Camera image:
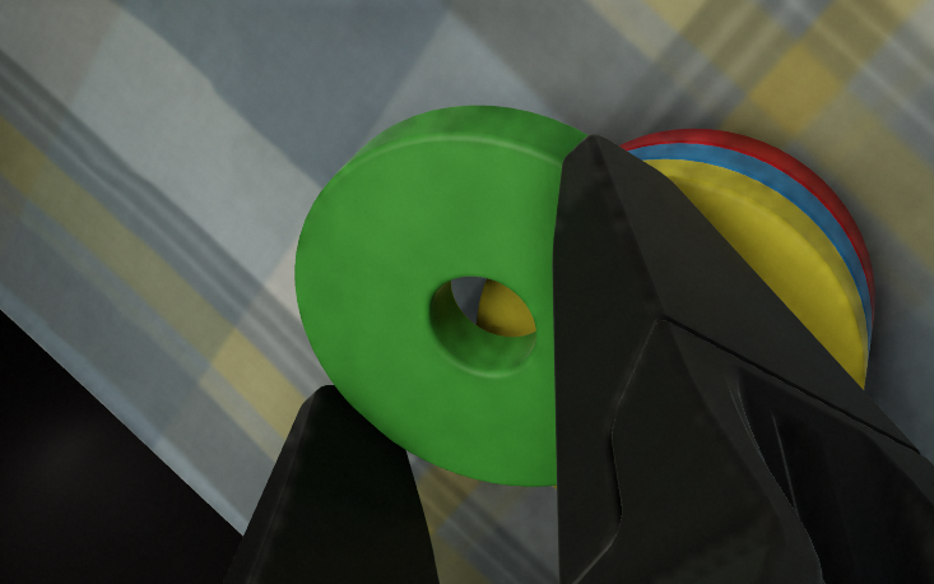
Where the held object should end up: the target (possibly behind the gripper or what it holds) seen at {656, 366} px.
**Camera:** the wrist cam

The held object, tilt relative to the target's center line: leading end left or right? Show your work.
Leading end at (503, 289)
10 mm back along its center line: (474, 338)
If it were straight, that would be at (470, 322)
The difference has a component of 3.1 px right
At about 9.1 px/mm, that's 3.1 / 9.1 = 0.3 mm
Its rear end leans asin(0.3 / 10) = 2° that way, so its leading end points left
Final answer: left

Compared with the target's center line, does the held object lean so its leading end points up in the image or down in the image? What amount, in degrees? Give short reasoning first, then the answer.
Leading end at (503, 289)
10 mm back along its center line: (474, 338)
If it were straight, that would be at (470, 322)
The difference has a component of 16.1 px down in the image
At about 8.84 px/mm, that's 16.1 / 8.84 = 1.8 mm
Its rear end leans asin(1.8 / 10) = 10° that way, so its leading end points up in the image
Final answer: up, 10 degrees

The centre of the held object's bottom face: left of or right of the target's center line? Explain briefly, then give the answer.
Leading end at (503, 289), target at (656, 366)
Gap along the axis ≈ 4.6 mm
Pushed straight on, it lands at (516, 275)
Its miss has a component of 145.0 px left
Scale that way ≈ 8.62 px/mm
Offset = 145.0 / 8.62 = 16.8 mm
Final answer: left

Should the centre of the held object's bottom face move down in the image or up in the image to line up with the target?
down
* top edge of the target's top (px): (671, 174)
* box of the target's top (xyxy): [474, 177, 862, 536]
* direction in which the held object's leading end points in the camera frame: [0.34, -0.52, 0.79]
